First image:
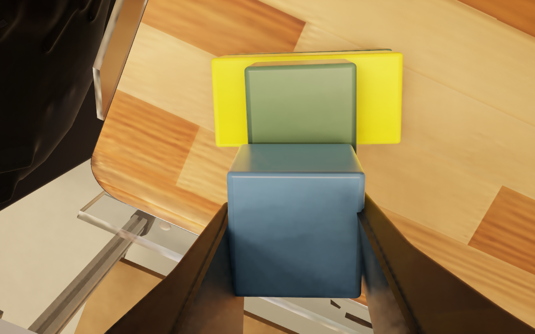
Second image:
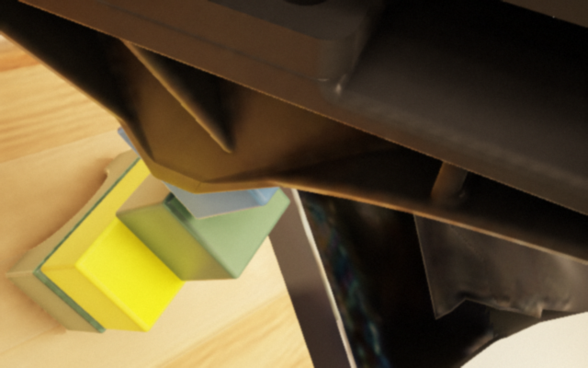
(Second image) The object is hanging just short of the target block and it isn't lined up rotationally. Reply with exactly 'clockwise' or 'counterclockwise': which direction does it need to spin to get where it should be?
counterclockwise

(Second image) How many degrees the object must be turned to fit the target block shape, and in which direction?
1.6° counterclockwise

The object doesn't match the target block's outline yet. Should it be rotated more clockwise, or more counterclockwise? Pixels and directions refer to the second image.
It should be rotated more counterclockwise.

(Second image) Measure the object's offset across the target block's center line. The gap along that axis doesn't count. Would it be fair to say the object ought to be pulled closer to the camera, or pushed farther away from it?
pushed

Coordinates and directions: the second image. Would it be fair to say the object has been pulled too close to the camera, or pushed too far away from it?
pulled

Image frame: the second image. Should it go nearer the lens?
No

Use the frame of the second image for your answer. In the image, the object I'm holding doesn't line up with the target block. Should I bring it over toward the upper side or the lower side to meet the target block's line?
lower

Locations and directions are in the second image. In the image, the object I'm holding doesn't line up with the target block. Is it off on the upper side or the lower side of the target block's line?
upper
